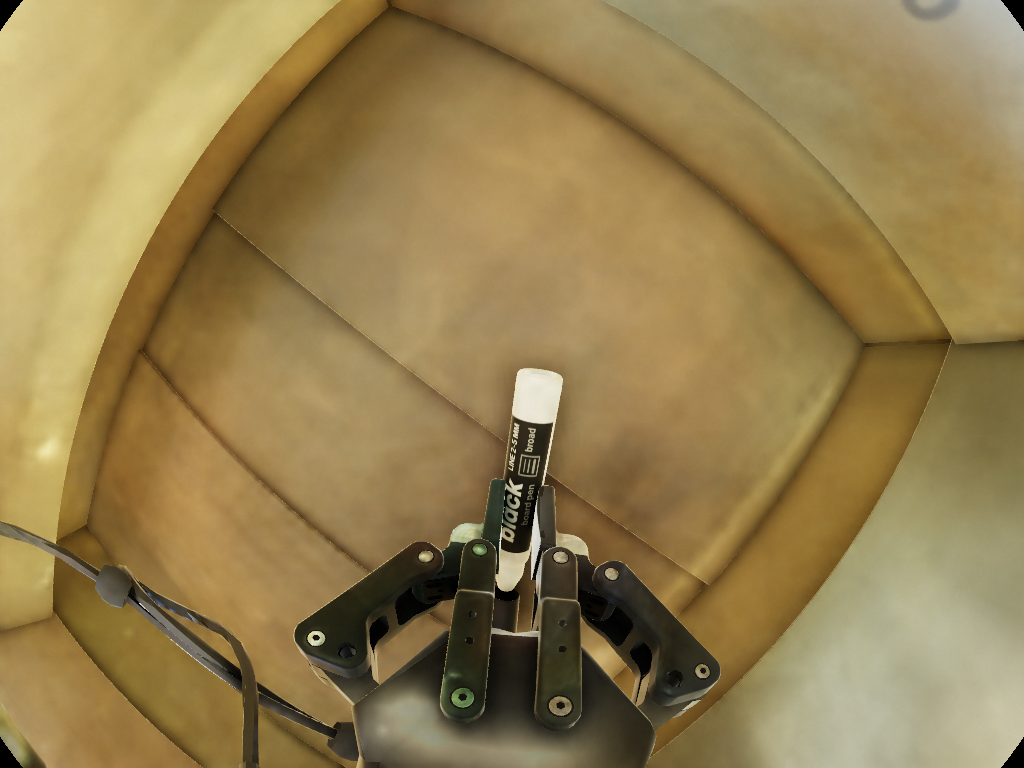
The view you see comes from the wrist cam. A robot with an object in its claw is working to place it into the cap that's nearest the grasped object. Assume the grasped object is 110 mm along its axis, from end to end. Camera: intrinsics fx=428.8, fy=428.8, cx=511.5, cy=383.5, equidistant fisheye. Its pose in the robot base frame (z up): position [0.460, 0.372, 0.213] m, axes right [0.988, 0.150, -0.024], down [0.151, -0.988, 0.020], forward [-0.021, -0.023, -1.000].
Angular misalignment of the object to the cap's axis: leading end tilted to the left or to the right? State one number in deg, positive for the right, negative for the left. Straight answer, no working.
0
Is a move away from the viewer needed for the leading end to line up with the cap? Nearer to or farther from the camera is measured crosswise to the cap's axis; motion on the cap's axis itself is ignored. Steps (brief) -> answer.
Leading end at (505, 586), cap at (504, 594)
Gap along the axis ≈ 3.6 mm
Pushed straight in, it lands at (504, 592)
Its miss has a component of 1.9 px away from the viewer
Scale that way ≈ 0.92 px/mm
Offset = 1.9 / 0.92 = 2.1 mm
Answer: No
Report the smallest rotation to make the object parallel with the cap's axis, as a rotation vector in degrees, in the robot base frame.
[-14, 0, -1]
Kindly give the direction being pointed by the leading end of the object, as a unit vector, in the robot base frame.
[0.01, -0.97, -0.23]
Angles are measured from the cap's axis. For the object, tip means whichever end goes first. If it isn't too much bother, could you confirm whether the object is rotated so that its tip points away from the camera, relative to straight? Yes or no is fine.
Yes
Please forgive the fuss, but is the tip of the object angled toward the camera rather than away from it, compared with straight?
No
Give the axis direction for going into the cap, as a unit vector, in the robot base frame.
[0.00, -1.00, 0.01]
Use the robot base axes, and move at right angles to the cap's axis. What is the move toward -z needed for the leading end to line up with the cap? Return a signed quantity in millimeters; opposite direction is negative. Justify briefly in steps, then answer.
Move to the right ≈ 0.0 mm, along [1.00, 0.00, 0.04]
Move away from the viewer ≈ -2.0 mm, along [0.04, -0.01, -1.00]
z: 0.0 × 0.04 + -2.0 × -1.0 = 2.0 mm
Answer: -2.0
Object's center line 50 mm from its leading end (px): (519, 503)
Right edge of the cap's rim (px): (519, 596)
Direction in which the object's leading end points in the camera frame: [-0.13, 0.96, 0.25]
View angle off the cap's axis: 61°
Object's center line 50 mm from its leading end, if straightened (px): (521, 493)
